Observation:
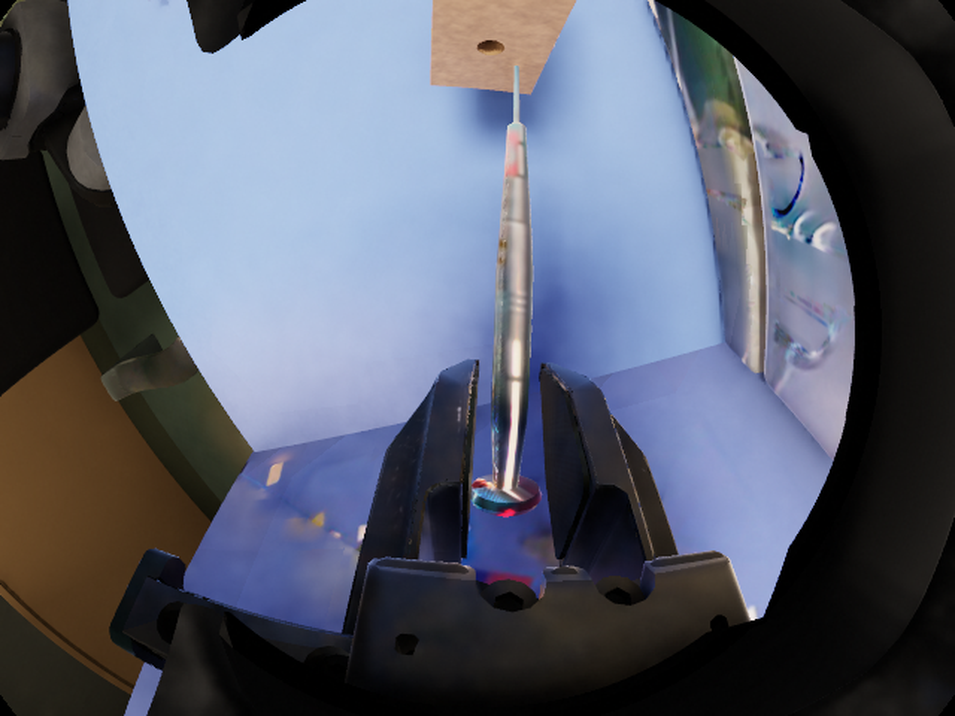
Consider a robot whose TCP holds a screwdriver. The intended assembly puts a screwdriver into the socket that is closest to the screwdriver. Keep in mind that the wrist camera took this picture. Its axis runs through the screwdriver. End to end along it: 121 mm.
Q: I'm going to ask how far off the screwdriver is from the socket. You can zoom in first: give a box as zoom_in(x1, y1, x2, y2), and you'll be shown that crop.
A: zoom_in(440, 0, 590, 150)
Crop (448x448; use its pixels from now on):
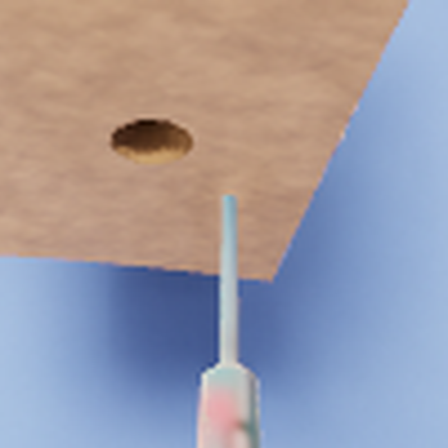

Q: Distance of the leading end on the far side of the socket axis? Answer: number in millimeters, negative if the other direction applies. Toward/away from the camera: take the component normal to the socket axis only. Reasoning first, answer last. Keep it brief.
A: Leading end at [229, 198], socket at [151, 141]
Gap along the axis ≈ 0.8 mm
Pushed straight in, it lands at [229, 191]
Its miss has a component of 47.9 px further from the camera
Scale that way ≈ 6.41 px/mm
Offset = 47.9 / 6.41 = 7.5 mm
Final answer: 7.5

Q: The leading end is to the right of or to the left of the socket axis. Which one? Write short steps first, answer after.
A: Leading end at [229, 198], socket at [151, 141]
Gap along the axis ≈ 0.8 mm
Pushed straight in, it lands at [229, 191]
Its miss has a component of 78.6 px to the right
Scale that way ≈ 11.42 px/mm
Offset = 78.6 / 11.42 = 6.9 mm
Final answer: right

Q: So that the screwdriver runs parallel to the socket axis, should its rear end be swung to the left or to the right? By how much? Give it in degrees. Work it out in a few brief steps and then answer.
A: Leading end at [229, 198]
20 mm back along its center line: [229, 384]
If it were straight, that would be at [228, 375]
The difference has a component of 2.4 px to the right
At about 11.72 px/mm, that's 2.4 / 11.72 = 0.2 mm
Its rear end leans asin(0.2 / 20) = 1° that way, so its leading end points to the left
Final answer: left, 1°

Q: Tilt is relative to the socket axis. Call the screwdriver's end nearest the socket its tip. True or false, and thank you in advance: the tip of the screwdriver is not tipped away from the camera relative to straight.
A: True

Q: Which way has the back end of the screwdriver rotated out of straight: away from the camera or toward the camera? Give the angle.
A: Away from the camera, 5°
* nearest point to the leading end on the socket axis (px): [151, 148]
